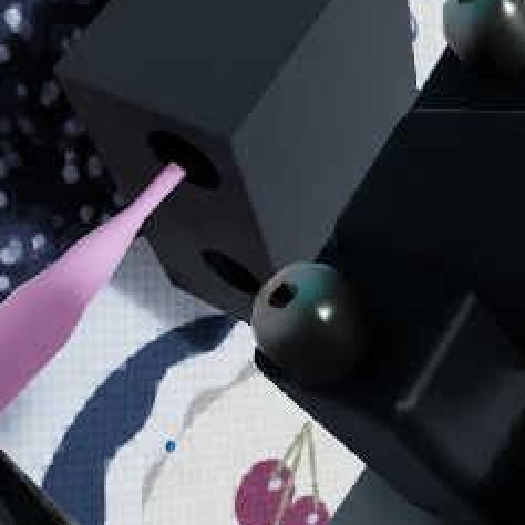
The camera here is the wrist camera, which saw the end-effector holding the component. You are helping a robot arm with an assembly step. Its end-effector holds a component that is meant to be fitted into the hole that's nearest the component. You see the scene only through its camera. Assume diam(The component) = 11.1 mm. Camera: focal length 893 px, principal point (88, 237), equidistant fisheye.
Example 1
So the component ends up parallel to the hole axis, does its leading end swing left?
yes

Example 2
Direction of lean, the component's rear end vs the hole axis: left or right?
left

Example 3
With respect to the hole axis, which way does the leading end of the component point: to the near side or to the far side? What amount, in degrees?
19 degrees to the near side

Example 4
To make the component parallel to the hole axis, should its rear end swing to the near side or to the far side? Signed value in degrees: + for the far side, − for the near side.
-19

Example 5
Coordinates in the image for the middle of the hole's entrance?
(183, 160)

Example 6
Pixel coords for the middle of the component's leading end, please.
(179, 167)

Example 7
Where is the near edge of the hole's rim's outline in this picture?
(194, 146)

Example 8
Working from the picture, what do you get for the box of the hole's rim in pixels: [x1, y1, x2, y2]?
[146, 129, 221, 189]

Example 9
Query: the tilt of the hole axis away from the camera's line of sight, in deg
68

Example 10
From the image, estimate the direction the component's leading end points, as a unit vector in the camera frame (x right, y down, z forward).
[0.68, -0.73, -0.09]

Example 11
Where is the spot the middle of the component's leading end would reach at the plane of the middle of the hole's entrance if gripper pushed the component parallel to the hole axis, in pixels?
(184, 160)
